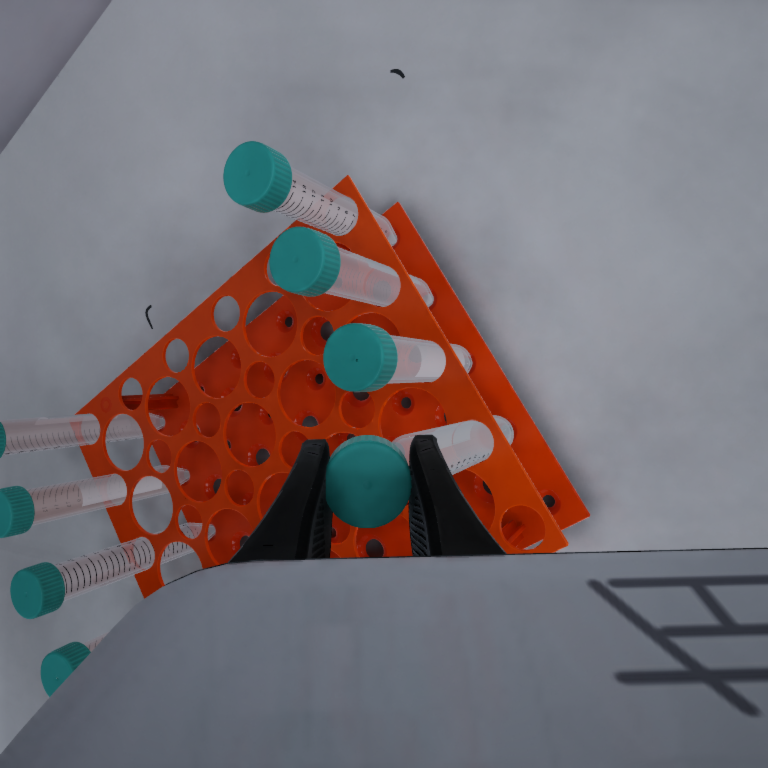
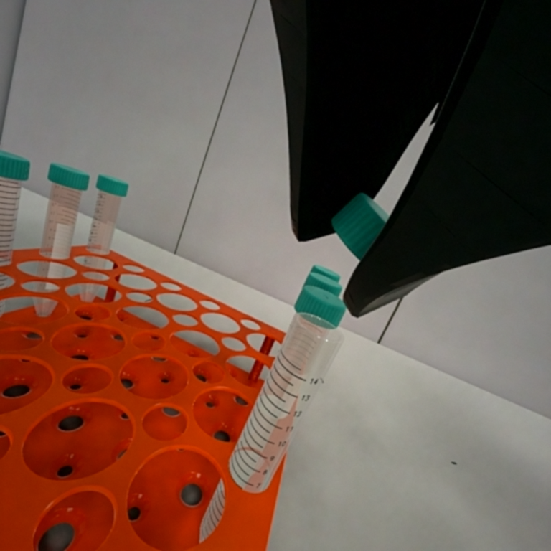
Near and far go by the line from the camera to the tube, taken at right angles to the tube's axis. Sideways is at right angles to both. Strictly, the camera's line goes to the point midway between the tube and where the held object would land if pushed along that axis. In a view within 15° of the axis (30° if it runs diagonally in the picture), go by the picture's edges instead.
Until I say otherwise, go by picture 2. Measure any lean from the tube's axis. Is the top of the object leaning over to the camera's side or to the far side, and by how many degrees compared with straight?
To the camera's side, 13.0 degrees.
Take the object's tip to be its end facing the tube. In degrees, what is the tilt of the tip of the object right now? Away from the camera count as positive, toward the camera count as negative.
+13.0°
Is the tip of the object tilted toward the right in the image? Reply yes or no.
no
